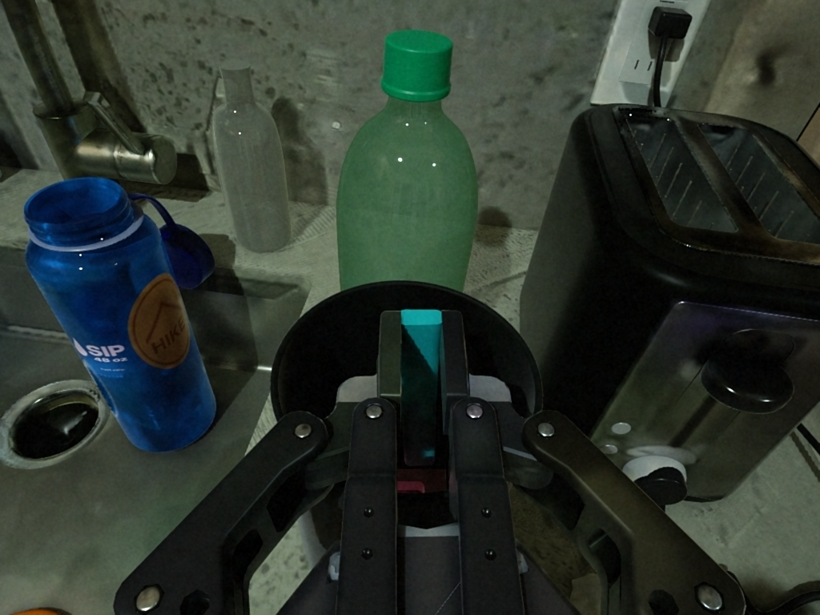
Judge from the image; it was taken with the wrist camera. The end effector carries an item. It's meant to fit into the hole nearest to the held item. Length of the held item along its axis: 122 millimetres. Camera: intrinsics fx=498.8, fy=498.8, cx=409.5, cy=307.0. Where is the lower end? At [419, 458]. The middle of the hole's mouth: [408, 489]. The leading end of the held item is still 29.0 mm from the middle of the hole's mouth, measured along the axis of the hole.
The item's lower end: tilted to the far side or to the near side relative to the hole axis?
far side
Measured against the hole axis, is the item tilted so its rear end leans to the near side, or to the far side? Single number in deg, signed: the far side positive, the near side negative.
-7
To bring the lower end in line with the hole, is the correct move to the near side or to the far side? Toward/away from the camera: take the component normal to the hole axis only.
near side
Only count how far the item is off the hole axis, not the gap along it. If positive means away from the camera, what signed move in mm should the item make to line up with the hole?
-3.5 mm
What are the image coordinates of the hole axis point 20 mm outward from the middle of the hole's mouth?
[410, 472]
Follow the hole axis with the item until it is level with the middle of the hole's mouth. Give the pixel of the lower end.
[416, 484]
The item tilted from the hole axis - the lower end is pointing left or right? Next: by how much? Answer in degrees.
2 degrees right
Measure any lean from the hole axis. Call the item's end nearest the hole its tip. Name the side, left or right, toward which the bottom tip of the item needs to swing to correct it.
left
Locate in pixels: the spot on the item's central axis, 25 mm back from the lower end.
[419, 438]
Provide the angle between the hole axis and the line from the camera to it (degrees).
26
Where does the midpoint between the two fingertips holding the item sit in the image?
[420, 331]
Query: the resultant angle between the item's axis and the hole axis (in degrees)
8
